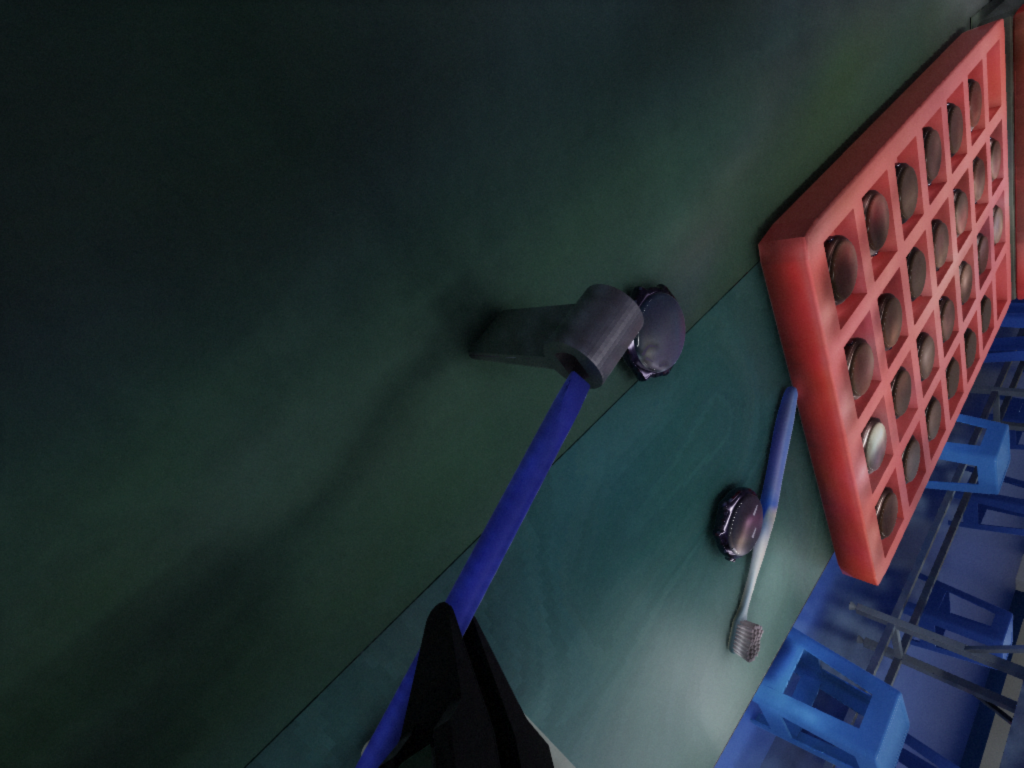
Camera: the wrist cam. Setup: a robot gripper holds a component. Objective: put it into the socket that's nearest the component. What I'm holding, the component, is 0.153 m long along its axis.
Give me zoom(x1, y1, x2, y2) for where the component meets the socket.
zoom(520, 320, 640, 440)
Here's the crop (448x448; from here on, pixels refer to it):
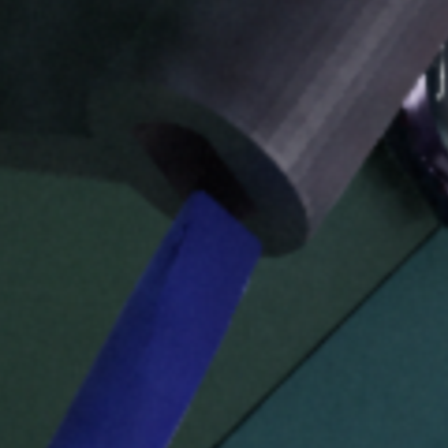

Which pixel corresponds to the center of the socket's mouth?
[194, 171]

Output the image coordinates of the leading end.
[229, 216]

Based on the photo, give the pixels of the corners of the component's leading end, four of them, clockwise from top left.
[191, 187], [201, 186], [267, 244], [257, 245]

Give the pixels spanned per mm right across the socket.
11.8

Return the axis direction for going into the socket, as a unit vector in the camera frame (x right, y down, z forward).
[0.57, -0.74, 0.34]

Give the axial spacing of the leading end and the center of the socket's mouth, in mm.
2.9 mm

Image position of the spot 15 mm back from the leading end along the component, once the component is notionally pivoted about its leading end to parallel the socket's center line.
[131, 355]

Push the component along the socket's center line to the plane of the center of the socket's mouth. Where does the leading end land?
[248, 190]

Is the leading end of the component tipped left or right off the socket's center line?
left

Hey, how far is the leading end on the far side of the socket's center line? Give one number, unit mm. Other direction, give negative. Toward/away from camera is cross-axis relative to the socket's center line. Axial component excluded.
-2.8

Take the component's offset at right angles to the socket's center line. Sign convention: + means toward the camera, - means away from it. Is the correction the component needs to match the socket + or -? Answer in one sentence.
The correction is -.

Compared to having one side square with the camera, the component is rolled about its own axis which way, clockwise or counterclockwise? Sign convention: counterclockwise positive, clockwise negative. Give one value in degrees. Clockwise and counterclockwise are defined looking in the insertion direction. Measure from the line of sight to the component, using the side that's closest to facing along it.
-33
